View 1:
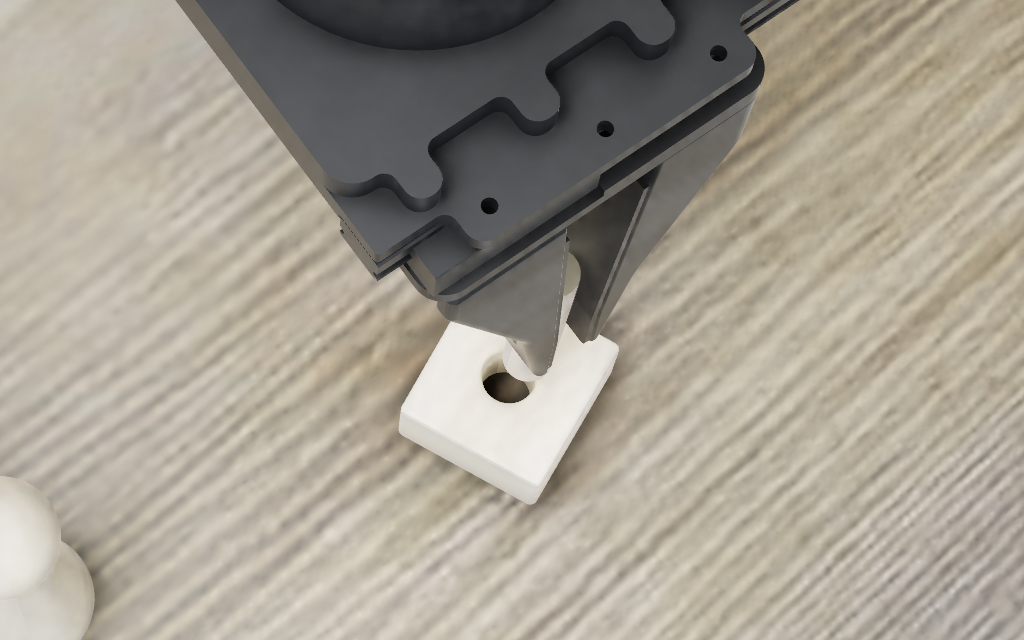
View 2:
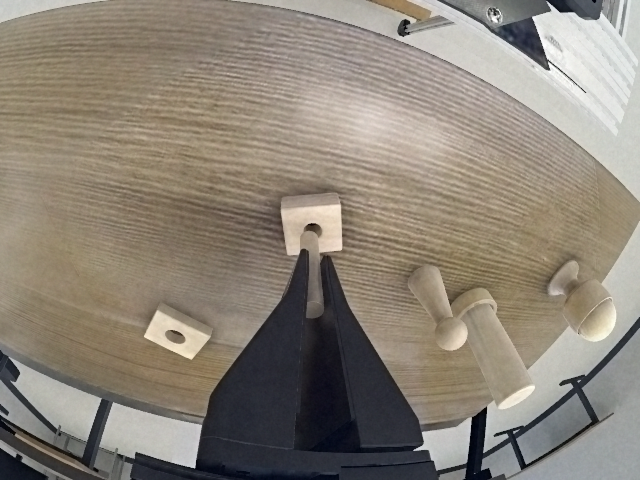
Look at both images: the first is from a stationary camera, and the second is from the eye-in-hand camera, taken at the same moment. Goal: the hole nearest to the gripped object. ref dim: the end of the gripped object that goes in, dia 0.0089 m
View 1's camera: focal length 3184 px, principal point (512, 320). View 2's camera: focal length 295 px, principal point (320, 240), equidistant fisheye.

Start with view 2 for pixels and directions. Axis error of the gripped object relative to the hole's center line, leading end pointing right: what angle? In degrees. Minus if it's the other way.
1
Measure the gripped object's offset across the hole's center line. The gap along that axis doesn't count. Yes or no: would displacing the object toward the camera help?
No
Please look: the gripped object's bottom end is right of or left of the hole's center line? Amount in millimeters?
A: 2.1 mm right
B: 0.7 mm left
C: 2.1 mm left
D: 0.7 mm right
C
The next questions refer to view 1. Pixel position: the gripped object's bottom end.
(527, 358)
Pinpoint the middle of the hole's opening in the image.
(509, 375)
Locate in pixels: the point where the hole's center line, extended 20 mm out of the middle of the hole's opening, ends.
(516, 344)
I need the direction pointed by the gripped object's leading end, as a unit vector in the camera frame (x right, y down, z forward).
[-0.07, 0.30, 0.95]
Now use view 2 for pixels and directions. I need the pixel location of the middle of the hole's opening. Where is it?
(312, 231)
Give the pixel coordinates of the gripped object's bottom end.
(309, 237)
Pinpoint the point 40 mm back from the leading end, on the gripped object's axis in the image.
(311, 294)
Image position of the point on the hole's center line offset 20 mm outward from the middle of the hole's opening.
(314, 254)
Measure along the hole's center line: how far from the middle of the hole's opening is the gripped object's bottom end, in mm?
8.5 mm
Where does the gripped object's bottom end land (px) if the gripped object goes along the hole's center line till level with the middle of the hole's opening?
(308, 229)
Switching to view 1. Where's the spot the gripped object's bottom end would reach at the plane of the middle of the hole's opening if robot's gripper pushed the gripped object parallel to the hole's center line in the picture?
(524, 371)
